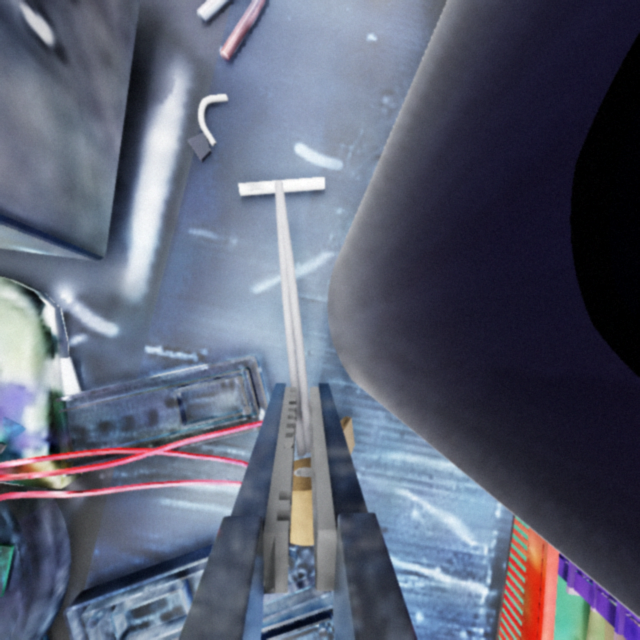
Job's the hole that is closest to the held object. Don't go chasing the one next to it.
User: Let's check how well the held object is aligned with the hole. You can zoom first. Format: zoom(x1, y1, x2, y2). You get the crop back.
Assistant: zoom(220, 360, 380, 520)
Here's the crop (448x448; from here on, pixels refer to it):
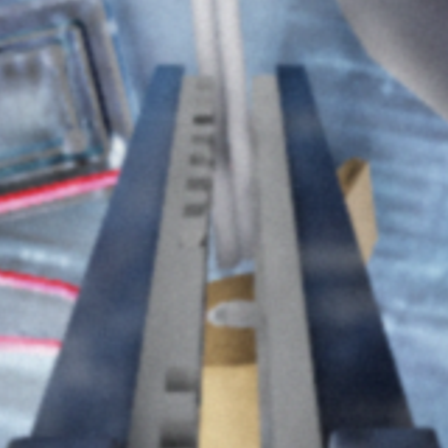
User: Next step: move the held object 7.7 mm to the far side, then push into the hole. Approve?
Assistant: No. That move goes the wrong way. Move the held object 7.7 mm to the near side. Then push it straight in.
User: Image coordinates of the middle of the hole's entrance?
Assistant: (246,313)
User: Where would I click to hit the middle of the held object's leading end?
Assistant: (240,264)
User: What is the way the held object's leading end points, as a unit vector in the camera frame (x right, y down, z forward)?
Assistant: [0.11, 0.99, -0.08]
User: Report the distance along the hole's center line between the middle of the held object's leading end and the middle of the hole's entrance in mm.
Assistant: 2.3 mm
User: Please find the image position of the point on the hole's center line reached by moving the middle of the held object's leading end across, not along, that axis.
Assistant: (244,292)
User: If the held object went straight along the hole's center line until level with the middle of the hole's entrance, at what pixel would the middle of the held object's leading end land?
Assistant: (242,283)
